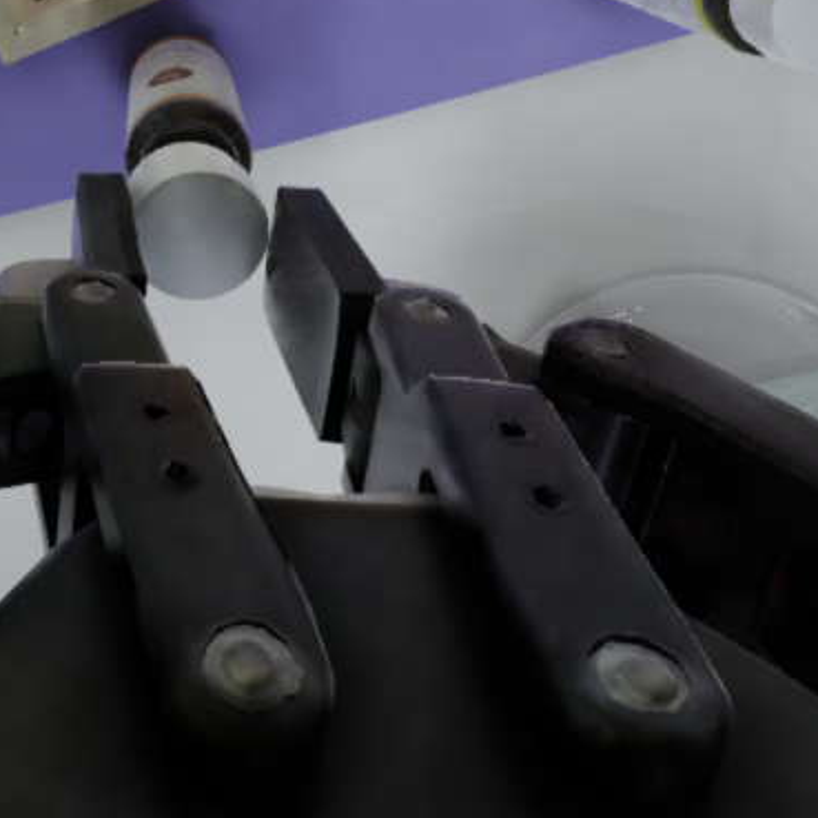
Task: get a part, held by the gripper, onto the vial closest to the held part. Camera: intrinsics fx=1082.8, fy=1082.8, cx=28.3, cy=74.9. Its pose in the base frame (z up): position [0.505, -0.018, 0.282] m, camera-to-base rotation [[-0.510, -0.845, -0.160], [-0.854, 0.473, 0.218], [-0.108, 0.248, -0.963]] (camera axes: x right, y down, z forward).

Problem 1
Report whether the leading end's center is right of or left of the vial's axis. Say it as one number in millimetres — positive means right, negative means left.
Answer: -1.0
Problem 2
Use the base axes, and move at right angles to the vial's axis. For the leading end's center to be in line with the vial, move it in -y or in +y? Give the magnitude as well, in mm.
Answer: 0.6 mm +y
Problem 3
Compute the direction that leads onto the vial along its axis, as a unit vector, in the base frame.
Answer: [0.00, 0.00, -1.00]
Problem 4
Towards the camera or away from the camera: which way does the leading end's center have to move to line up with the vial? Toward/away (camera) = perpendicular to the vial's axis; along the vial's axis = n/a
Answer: away
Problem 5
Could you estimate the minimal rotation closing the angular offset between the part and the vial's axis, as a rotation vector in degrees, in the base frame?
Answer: [-4, 5, 0]
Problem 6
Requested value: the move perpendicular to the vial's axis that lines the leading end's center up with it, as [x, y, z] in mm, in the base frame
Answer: [-3.9, 0.6, 0.0]
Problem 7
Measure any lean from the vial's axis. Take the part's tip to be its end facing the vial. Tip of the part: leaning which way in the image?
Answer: Left
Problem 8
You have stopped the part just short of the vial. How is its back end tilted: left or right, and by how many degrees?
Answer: Right, 6°
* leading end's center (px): (186, 201)
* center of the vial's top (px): (190, 177)
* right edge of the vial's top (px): (241, 173)
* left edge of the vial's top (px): (139, 181)
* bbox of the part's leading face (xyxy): [122, 141, 250, 260]
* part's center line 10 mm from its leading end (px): (195, 227)
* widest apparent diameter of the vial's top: 102 px
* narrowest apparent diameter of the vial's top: 94 px
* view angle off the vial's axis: 20°
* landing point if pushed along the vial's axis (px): (182, 158)
